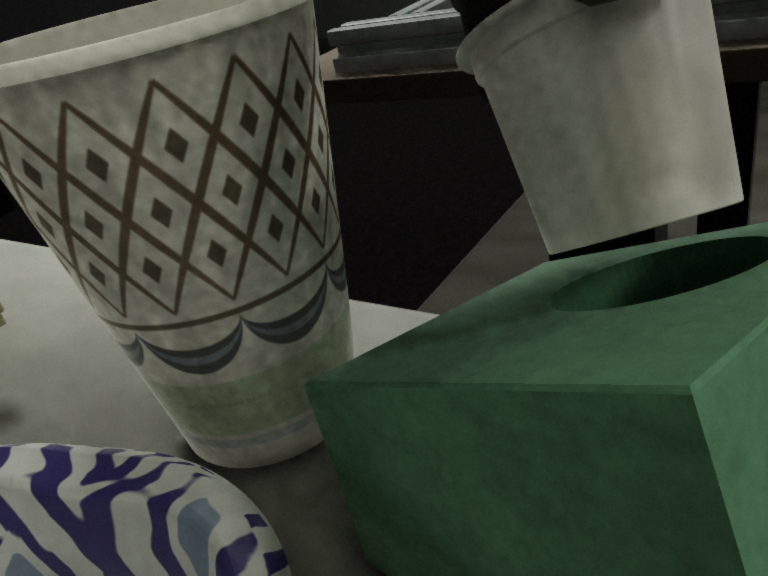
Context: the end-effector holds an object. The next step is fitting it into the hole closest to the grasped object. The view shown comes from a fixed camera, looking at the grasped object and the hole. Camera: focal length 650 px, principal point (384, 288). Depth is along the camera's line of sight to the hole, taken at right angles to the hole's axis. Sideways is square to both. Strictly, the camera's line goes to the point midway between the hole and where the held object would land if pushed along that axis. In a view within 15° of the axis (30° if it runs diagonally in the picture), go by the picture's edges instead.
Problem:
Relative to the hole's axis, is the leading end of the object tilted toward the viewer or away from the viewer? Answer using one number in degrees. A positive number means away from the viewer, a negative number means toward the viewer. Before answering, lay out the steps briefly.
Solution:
If it were straight, the object would be seen about 82° from end-on
It's seen about 89° from end-on
Its back end leans 89 - 82 = 7° away from the viewer, so its leading end points toward the viewer
So: -7

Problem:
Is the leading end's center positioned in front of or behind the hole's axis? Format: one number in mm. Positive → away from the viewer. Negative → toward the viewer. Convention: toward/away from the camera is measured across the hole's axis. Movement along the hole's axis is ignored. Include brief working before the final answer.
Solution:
Leading end at (641, 229), hole at (655, 272)
Gap along the axis ≈ 8.3 mm
Pushed straight in, it lands at (653, 268)
Its miss has a component of 4.4 px away from the viewer
Scale that way ≈ 1.03 px/mm
Offset = 4.4 / 1.03 = 4.3 mm
So: 4.3

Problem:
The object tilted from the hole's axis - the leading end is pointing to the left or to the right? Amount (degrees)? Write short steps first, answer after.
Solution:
Leading end at (641, 229)
30 mm back along its center line: (599, 83)
If it were straight, that would be at (597, 82)
The difference has a component of 1.6 px to the right
At about 5.52 px/mm, that's 1.6 / 5.52 = 0.3 mm
Its back end leans asin(0.3 / 30) = 1° that way, so its leading end points to the left
So: left, 1 degree

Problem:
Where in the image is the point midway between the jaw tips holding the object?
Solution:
(579, 67)

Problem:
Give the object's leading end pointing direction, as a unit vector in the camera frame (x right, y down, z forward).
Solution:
[0.28, 0.96, 0.00]

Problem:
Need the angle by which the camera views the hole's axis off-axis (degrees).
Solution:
78 degrees
